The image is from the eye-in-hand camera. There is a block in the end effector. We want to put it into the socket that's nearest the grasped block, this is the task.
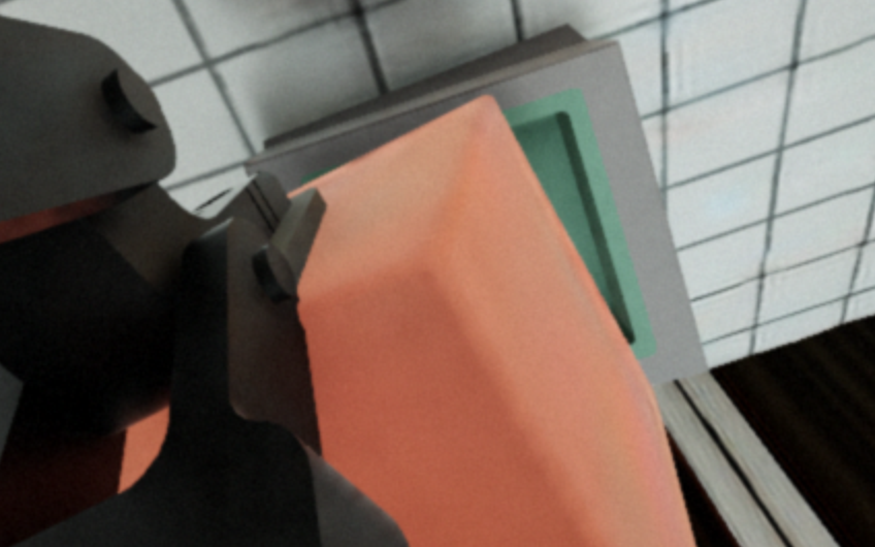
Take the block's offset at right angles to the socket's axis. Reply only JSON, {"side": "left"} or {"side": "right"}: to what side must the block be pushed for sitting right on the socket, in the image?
{"side": "right"}
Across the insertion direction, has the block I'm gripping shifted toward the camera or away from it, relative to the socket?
It has shifted toward the camera.
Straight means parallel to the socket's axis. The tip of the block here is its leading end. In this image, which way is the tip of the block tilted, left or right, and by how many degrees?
Right, 13.2 degrees
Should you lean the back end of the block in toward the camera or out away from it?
toward
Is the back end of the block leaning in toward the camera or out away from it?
away
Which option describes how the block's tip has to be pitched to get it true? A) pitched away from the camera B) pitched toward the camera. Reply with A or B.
A
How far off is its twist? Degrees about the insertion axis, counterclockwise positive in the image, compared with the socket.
+10.7
